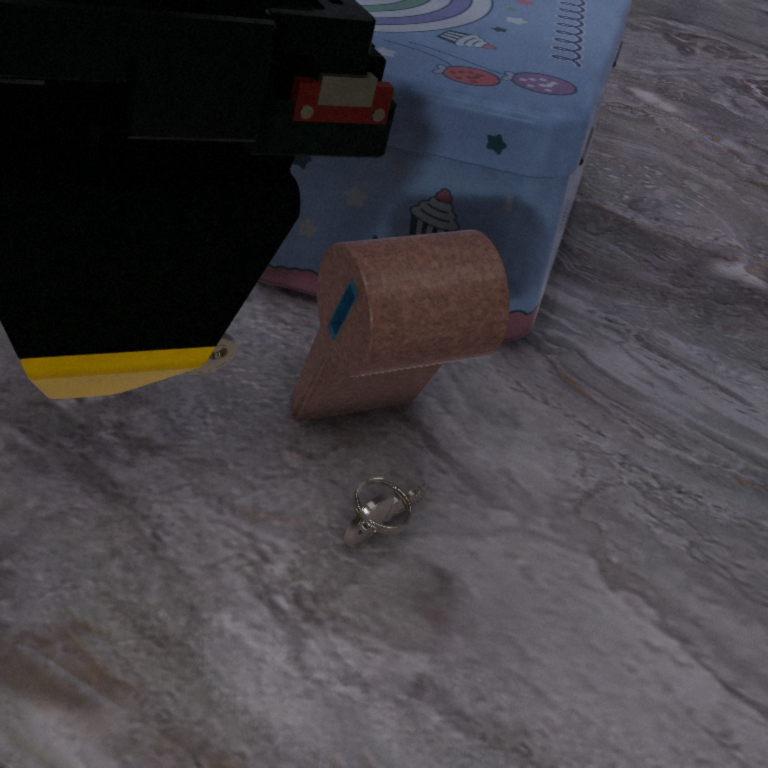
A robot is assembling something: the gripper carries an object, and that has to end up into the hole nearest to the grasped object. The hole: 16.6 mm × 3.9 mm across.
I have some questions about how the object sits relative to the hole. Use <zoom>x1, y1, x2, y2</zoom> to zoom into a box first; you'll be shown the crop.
<zoom>160, 210, 370, 420</zoom>
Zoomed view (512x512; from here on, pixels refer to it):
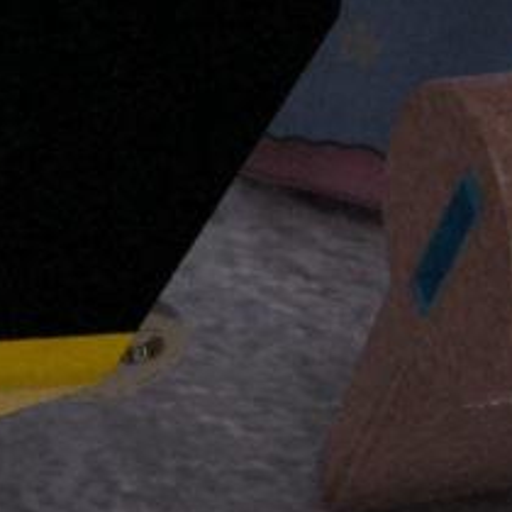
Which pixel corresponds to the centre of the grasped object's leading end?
[184, 327]
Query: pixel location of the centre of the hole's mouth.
[444, 245]
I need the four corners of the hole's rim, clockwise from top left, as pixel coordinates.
[462, 179], [475, 215], [427, 308], [415, 273]
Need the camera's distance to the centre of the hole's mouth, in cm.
24.6 cm
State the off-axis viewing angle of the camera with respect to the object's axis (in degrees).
87 degrees
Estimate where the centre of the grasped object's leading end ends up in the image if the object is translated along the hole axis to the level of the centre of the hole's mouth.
[435, 293]
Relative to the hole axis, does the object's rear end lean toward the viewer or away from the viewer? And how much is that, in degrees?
Away, 13 degrees
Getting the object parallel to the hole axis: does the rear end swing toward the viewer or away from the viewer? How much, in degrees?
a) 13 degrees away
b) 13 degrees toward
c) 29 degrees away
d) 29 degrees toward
b
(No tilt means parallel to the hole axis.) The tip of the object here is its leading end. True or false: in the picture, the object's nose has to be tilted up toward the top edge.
False
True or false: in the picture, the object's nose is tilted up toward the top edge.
True
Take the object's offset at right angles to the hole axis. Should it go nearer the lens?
Yes
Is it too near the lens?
No
